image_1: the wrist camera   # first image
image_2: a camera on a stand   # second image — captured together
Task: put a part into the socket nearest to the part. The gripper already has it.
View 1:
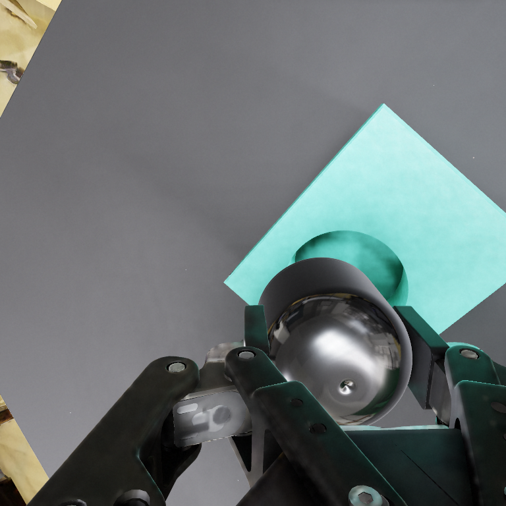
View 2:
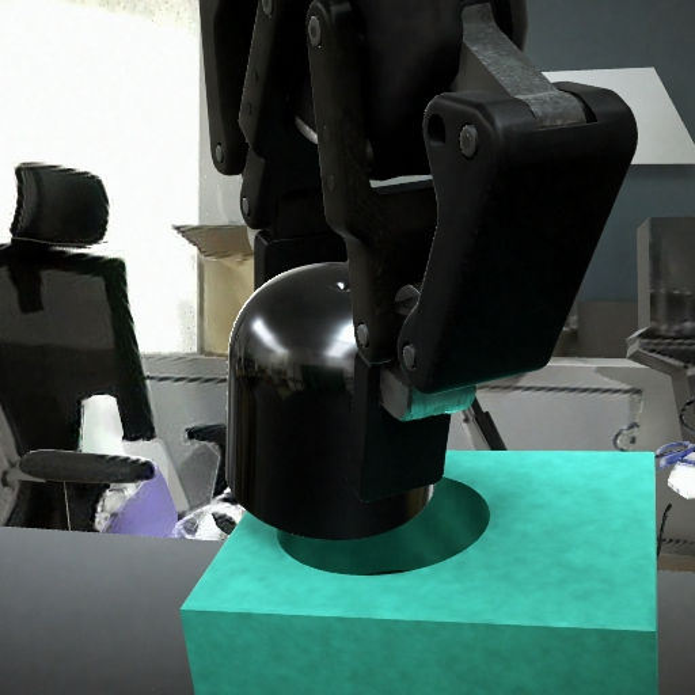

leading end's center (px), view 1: (318, 316)
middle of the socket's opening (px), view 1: (344, 289)
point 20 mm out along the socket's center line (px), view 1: (341, 308)
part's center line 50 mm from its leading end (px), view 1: (345, 382)
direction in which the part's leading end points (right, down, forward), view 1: [-0.02, -0.27, 0.96]
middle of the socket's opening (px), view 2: (382, 519)
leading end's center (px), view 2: (330, 470)
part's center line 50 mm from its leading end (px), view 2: (342, 297)
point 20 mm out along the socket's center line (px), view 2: (374, 446)
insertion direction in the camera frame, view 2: [0.11, 0.94, 0.33]
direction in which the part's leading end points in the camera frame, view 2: [-0.06, 0.85, 0.53]
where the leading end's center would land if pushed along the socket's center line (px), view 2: (336, 514)
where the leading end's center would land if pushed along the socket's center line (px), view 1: (321, 304)
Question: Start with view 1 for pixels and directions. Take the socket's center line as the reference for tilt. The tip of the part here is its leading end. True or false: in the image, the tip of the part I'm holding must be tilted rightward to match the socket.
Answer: True
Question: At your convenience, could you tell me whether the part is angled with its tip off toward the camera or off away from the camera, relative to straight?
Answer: Away
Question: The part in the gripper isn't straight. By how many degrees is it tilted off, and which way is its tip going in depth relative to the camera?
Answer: 5°, tip away from the camera
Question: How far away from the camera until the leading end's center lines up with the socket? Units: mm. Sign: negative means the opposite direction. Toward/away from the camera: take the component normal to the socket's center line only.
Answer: -10
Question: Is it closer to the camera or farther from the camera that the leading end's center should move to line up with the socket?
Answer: closer
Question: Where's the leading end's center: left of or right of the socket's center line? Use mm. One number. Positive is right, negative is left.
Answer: -8
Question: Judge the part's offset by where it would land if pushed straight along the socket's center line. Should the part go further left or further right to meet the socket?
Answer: right
